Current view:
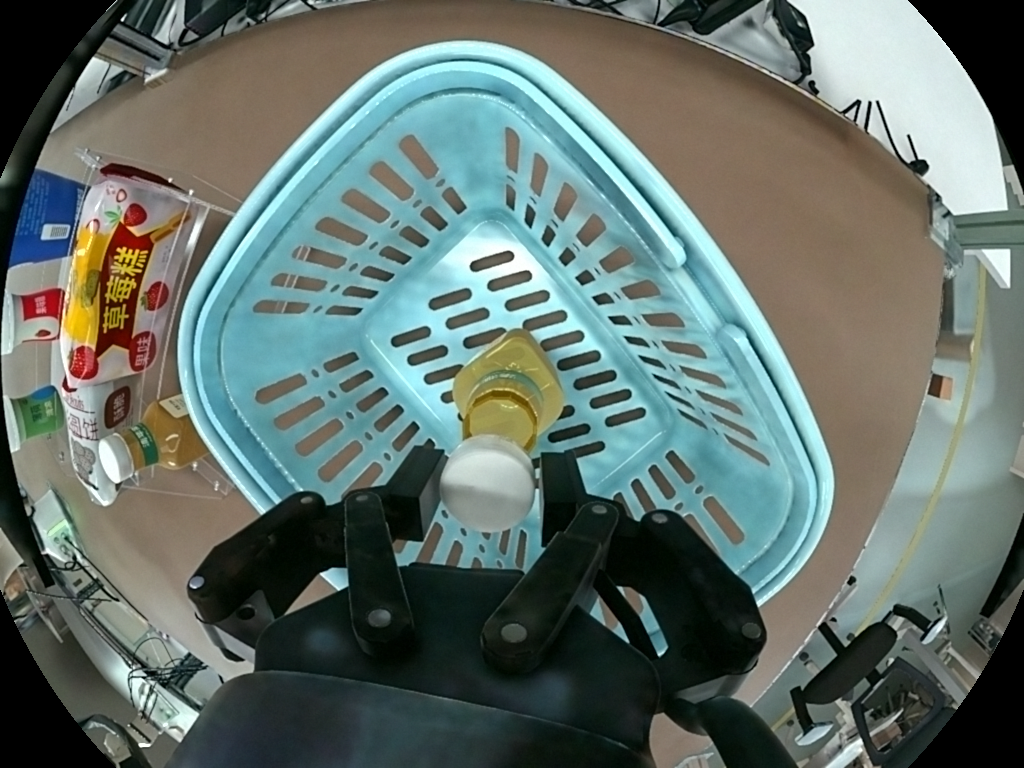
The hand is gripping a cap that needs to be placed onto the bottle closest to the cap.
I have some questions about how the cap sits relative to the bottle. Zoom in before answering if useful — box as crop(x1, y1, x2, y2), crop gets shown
crop(370, 290, 630, 550)
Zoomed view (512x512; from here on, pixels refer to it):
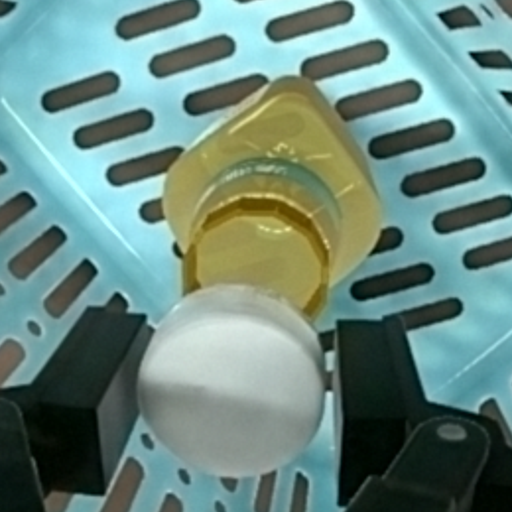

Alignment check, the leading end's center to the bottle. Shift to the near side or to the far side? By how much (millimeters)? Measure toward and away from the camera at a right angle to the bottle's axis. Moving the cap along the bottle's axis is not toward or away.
near side, 18.3 mm

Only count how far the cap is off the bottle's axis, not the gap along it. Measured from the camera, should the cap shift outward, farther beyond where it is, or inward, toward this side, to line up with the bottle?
Inward
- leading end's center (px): [237, 365]
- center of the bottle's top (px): [254, 281]
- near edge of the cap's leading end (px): [256, 284]
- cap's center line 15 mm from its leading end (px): [230, 397]
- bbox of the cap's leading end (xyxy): [150, 282, 326, 440]
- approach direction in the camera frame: [0.05, -0.20, 0.98]
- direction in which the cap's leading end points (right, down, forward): [0.04, -0.21, 0.98]
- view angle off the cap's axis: 27°
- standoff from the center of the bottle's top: 5.0 mm
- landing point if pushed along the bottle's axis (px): [239, 356]
